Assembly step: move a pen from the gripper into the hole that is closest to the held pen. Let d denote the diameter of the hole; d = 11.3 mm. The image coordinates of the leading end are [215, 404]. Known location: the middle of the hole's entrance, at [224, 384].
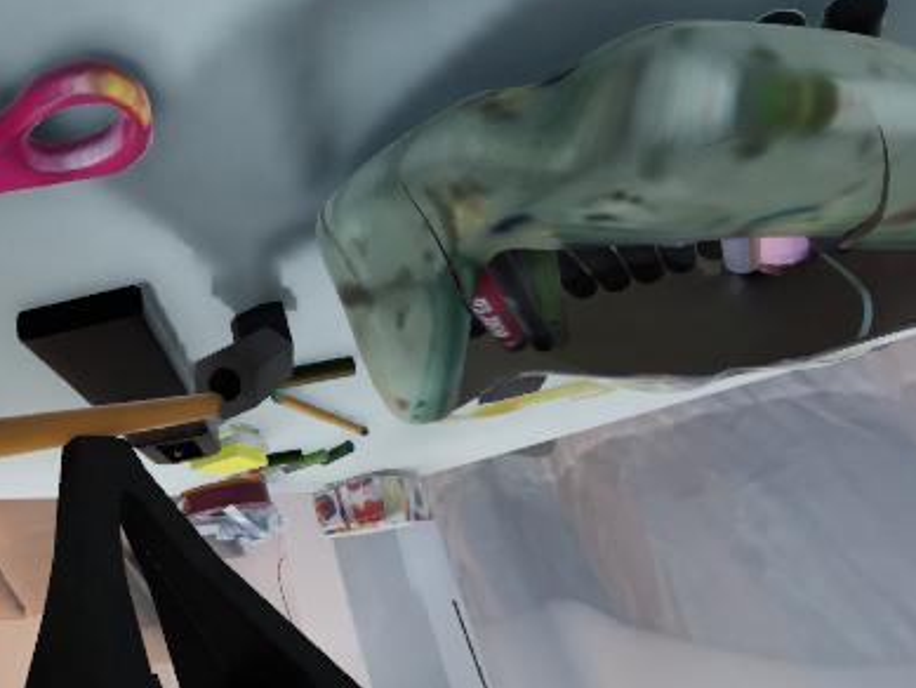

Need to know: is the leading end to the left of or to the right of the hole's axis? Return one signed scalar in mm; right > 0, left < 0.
+2
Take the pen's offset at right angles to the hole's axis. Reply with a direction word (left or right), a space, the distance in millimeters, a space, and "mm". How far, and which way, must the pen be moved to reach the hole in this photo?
left 2 mm
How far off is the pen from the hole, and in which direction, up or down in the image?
3 mm down
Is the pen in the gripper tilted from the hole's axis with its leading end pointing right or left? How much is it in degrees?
right, 8°
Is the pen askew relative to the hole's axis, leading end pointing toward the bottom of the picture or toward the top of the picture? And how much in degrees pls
down, 10°
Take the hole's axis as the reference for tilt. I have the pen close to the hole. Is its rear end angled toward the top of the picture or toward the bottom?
Top
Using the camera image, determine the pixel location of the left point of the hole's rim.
[207, 382]
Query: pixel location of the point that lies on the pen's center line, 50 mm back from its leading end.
[105, 421]
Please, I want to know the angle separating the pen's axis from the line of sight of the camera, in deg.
31°
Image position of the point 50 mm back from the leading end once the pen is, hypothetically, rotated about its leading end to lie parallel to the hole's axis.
[128, 466]
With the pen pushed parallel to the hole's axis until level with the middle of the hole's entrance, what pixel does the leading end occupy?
[228, 395]
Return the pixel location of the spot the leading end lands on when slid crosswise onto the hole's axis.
[211, 393]
